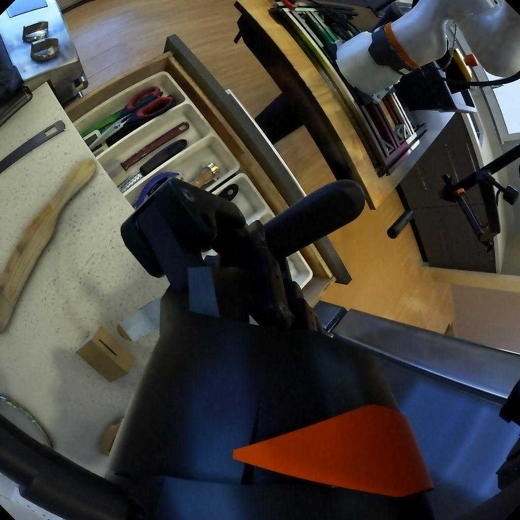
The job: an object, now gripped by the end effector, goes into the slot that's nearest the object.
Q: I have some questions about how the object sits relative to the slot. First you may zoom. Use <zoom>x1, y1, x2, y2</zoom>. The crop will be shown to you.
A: <zoom>90, 280, 190, 380</zoom>
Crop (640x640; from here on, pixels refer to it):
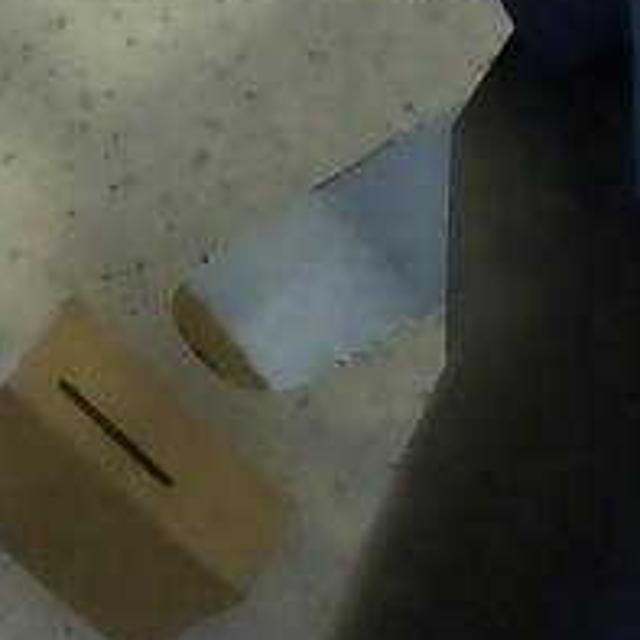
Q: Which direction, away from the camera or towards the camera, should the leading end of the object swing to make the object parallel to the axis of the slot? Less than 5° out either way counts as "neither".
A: towards
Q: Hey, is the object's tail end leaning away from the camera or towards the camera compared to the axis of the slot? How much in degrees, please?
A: towards, 7°
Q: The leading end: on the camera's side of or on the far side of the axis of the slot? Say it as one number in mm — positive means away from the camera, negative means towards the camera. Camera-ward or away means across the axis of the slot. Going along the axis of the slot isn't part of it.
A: 11
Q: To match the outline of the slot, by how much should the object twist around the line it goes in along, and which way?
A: Anticlockwise, 4°.
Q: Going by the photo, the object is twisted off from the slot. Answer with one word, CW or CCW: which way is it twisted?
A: CW
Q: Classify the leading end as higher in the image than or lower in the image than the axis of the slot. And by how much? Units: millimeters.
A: higher, 3 mm
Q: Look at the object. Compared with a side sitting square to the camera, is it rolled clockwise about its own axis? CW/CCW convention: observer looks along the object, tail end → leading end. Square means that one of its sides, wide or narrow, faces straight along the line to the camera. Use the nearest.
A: no
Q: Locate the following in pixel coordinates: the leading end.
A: [199, 357]
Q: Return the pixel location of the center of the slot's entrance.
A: [116, 434]
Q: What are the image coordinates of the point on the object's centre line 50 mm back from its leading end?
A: [338, 267]
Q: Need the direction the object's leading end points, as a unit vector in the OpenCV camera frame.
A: [-0.81, 0.48, 0.34]
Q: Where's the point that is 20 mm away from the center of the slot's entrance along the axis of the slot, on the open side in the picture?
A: [167, 398]
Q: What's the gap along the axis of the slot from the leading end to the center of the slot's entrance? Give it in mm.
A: 22 mm
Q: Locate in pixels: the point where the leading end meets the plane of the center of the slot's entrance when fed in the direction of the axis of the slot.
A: [142, 398]
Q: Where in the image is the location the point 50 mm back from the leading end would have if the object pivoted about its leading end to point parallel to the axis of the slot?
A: [355, 245]
